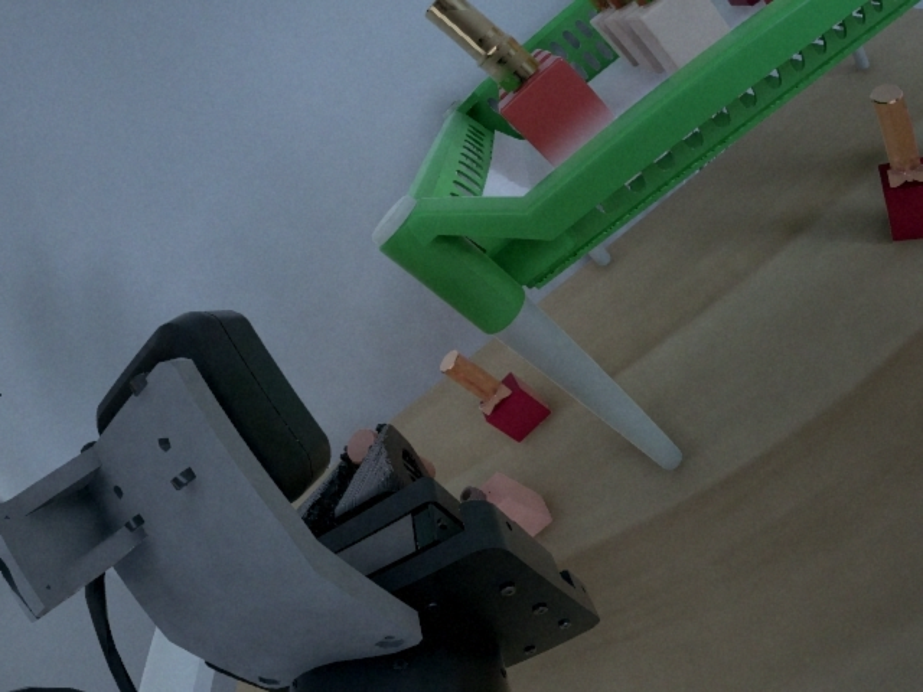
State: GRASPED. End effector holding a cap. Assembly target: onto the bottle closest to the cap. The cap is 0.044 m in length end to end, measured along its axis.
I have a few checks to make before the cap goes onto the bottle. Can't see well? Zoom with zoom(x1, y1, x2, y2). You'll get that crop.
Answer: zoom(390, 410, 540, 560)
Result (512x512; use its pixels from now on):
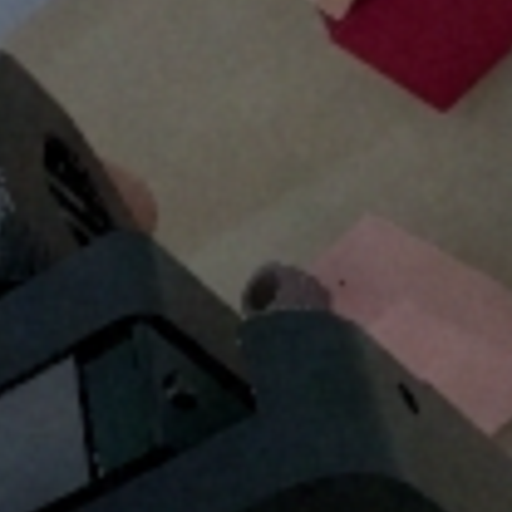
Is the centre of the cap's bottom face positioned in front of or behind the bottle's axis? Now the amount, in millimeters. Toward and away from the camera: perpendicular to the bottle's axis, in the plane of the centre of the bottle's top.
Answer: 1 mm in front
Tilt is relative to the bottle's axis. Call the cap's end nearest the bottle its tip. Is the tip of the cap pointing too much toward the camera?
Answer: No
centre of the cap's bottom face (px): [103, 225]
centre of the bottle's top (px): [263, 291]
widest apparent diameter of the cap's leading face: 122 px
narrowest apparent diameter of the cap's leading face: 99 px
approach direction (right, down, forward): [0.73, 0.54, 0.42]
